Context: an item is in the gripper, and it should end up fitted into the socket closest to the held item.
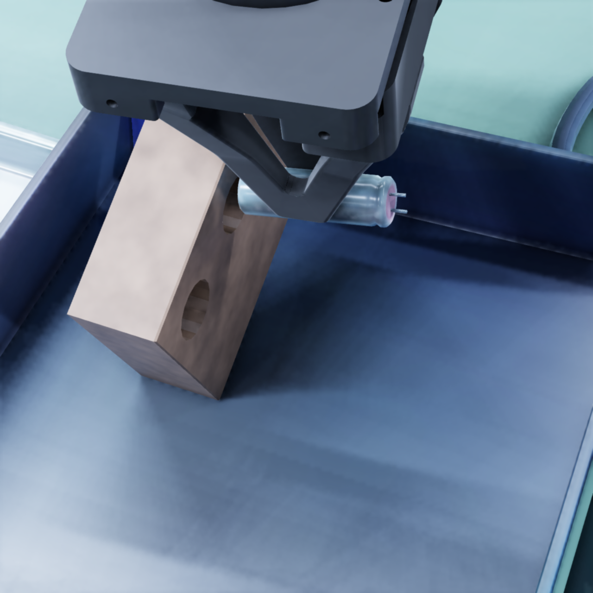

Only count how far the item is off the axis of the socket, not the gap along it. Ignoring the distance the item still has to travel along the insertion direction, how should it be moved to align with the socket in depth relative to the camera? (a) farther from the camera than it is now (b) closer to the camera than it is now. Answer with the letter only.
a
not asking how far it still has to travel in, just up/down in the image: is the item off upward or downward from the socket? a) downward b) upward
b
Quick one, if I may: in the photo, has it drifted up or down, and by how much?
Up, 4.6 mm
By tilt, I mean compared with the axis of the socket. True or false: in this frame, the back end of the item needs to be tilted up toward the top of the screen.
False
